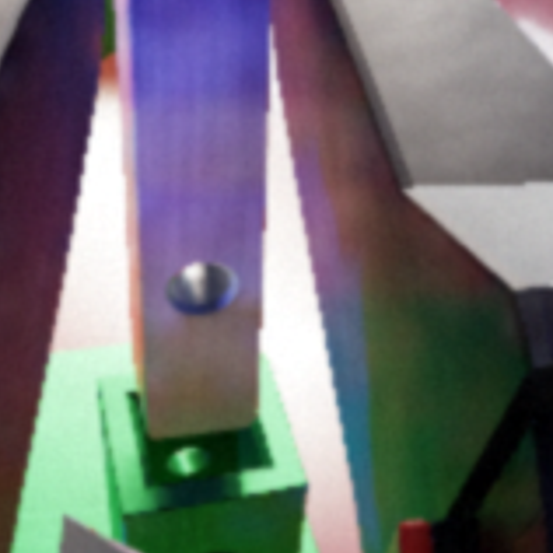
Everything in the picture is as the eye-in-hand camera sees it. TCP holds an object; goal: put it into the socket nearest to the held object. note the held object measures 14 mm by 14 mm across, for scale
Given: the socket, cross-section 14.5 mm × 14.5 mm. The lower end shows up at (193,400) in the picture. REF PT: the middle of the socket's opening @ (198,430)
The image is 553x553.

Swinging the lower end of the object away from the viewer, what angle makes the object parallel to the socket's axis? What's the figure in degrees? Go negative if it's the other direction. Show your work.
Lower end at (193,400)
50 mm back along its center line: (190,87)
If it were straight, that would be at (189,108)
The difference has a component of 21.9 px away from the viewer
At about 5.93 px/mm, that's 21.9 / 5.93 = 3.7 mm
Its tail end leans asin(3.7 / 50) = 4° that way, so its lower end points toward the viewer
Answer: 4
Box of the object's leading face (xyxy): [136, 359, 253, 443]
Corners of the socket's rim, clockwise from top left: (130,394), (243,377), (269,465), (149,485)
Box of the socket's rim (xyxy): [130, 377, 269, 485]
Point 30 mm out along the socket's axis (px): (197,282)
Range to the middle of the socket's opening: 17.0 cm
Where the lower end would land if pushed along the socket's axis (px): (193,431)
